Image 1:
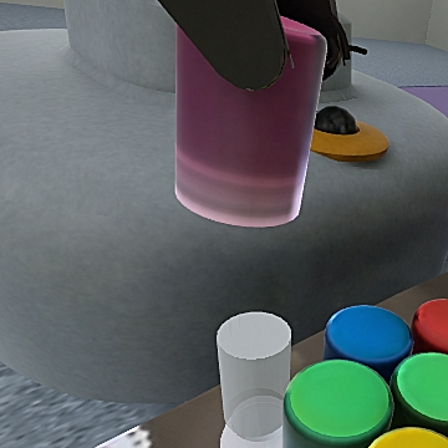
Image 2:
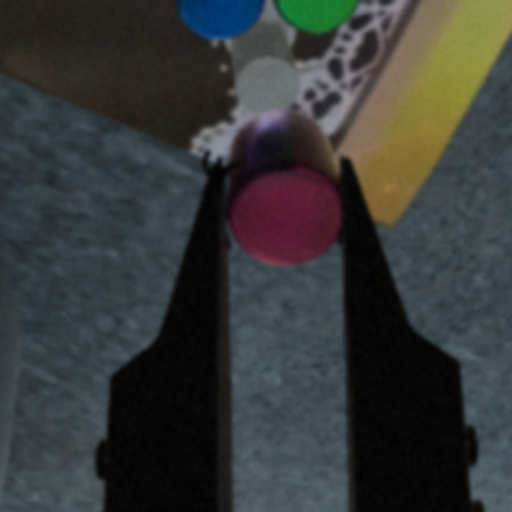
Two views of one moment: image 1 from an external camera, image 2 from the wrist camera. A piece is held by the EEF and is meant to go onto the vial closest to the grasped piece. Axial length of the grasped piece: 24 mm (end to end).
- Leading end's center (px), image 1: (240, 198)

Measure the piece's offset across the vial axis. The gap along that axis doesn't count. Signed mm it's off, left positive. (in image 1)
1 mm
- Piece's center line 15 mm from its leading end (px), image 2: (284, 193)
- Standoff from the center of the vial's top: 25 mm

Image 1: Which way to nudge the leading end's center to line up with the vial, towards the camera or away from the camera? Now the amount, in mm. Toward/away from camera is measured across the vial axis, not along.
1 mm towards

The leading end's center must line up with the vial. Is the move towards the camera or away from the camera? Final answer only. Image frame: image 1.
Towards
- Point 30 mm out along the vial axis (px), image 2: (283, 160)
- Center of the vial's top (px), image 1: (255, 334)

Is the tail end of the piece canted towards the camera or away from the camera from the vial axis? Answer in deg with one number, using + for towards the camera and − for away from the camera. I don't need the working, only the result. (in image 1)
0.0
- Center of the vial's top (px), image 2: (268, 86)

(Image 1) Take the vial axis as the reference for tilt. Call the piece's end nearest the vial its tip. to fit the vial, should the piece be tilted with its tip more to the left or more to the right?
right

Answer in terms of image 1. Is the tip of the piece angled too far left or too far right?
Too far left
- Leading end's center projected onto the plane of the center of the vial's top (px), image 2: (268, 94)
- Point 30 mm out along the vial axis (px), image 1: (250, 171)
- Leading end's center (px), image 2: (280, 156)
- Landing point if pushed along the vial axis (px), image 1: (246, 331)

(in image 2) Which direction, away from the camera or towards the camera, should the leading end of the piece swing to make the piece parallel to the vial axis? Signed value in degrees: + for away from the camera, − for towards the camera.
-6.3
